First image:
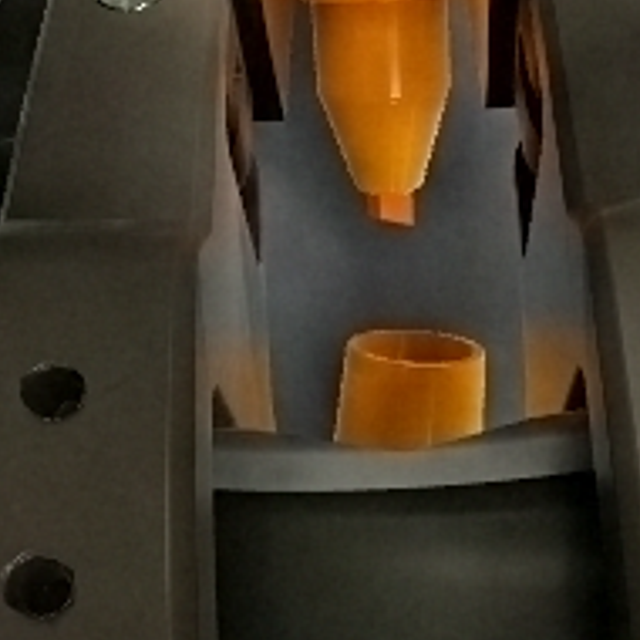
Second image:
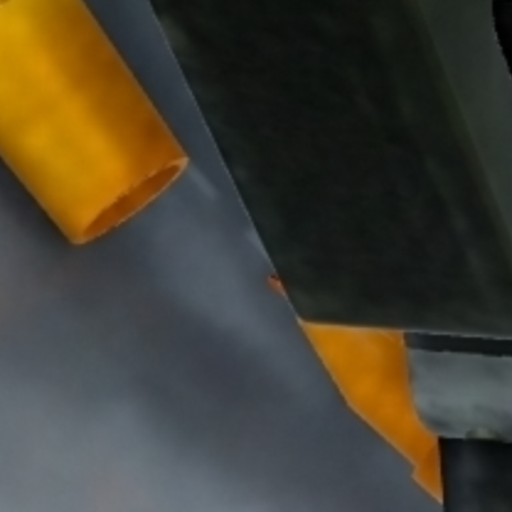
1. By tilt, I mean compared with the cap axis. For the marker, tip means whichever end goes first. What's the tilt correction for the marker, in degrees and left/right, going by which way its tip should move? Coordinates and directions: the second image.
12° right
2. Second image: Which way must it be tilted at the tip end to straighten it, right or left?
right
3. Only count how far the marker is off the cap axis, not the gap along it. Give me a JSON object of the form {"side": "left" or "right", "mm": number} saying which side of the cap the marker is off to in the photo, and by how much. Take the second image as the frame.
{"side": "right", "mm": 8.7}
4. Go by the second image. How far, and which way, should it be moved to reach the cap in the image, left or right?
8.7 mm left
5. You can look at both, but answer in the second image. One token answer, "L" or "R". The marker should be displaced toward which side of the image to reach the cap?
L
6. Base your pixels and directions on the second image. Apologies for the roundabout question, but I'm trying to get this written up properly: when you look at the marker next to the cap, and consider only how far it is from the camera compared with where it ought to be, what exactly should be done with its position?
Move it farther from the camera
